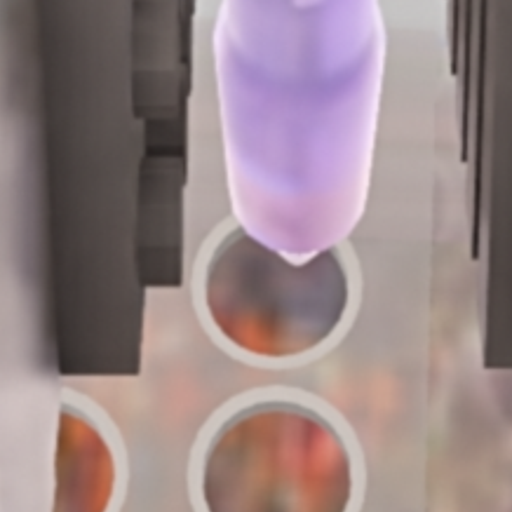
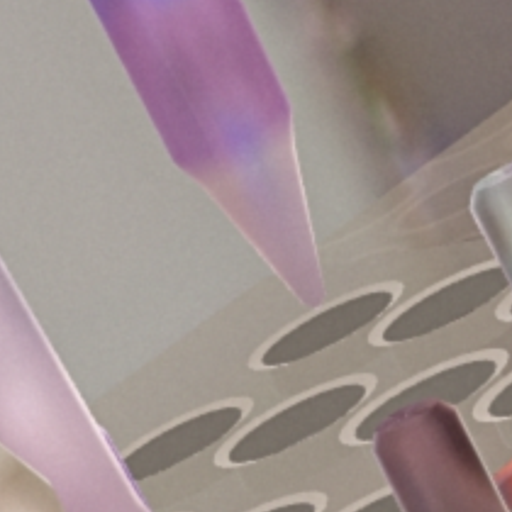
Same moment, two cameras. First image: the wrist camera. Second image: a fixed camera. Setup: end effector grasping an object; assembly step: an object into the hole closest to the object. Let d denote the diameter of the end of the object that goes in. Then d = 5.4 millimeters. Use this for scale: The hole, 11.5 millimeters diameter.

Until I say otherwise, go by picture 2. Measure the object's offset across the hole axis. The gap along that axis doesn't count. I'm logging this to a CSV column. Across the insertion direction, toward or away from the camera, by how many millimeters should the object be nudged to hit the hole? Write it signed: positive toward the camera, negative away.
3
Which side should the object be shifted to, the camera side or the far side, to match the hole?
The camera side, 3 mm.
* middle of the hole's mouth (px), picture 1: (276, 283)
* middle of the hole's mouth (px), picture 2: (325, 325)
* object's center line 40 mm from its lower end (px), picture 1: (299, 61)
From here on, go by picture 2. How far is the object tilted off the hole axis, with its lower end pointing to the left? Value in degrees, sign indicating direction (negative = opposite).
1
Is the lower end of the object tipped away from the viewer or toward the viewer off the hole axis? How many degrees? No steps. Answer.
away, 1 deg
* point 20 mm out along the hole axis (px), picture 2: (209, 104)
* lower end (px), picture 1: (297, 257)
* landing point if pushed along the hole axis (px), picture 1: (297, 260)
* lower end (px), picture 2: (319, 310)
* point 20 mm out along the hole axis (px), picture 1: (272, 190)
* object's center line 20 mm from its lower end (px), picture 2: (209, 88)
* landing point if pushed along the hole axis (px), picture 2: (323, 317)
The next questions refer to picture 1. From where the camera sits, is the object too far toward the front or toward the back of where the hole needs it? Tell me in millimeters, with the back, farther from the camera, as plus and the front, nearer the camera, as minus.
+2 mm
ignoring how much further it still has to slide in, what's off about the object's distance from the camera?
it's too far
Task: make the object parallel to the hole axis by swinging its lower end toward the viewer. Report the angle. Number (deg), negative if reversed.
1
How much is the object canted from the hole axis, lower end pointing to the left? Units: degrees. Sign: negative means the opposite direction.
1
